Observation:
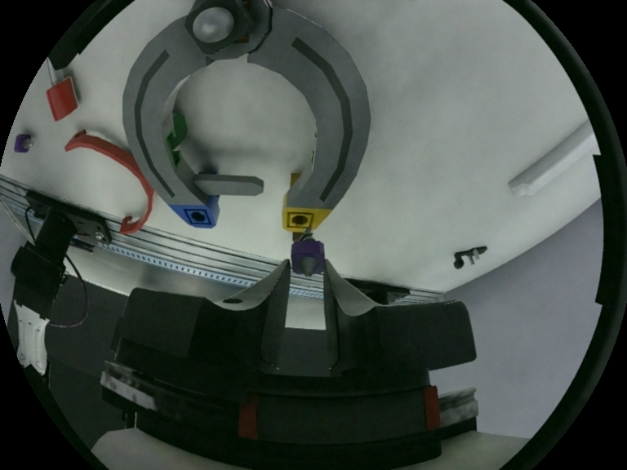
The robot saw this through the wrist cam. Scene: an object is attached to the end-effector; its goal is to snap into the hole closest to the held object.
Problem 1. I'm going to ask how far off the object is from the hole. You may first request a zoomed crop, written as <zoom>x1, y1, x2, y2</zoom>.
<zoom>250, 190, 350, 290</zoom>
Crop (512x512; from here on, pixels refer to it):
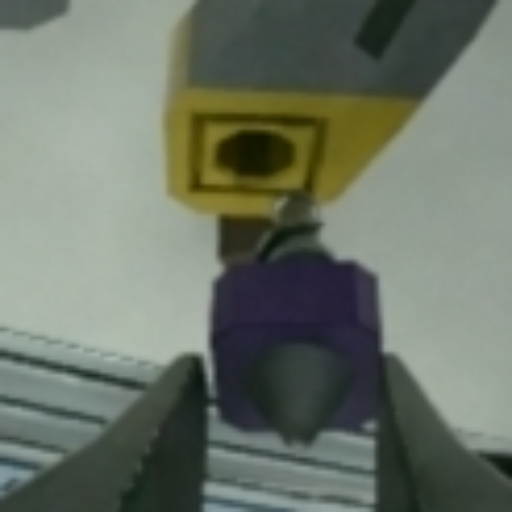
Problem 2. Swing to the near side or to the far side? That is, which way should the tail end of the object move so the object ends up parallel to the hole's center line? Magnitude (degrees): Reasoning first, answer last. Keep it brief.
If it were straight, the object would be seen about 56° from end-on
It's seen about 41° from end-on
Its tail end leans 56 - 41 = 15° to the near side, so its leading end points to the far side
Final answer: Far side, 15°
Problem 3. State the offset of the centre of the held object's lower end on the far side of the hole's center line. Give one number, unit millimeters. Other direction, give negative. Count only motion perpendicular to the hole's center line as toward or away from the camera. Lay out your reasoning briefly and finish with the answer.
Leading end at (294,199), hole at (256,157)
Gap along the axis ≈ 8.1 mm
Pushed straight in, it lands at (293,154)
Its miss has a component of 3.0 px to the near side
Scale that way ≈ 4.01 px/mm
Offset = 3.0 / 4.01 = 0.7 mm
Final answer: -0.7
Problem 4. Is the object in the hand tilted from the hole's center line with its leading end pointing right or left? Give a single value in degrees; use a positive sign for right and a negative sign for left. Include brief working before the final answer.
Leading end at (294,199)
30 mm back along its center line: (297,357)
If it were straight, that would be at (298,389)
The difference has a component of 2.0 px left
At about 7.74 px/mm, that's 2.0 / 7.74 = 0.3 mm
Its tail end leans asin(0.3 / 30) = 1° that way, so its leading end points right
Final answer: +1
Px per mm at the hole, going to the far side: 4.0
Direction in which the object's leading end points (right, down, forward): [-0.03, -0.68, 0.73]
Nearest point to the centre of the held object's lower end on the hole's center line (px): (255,202)
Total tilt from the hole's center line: 14°
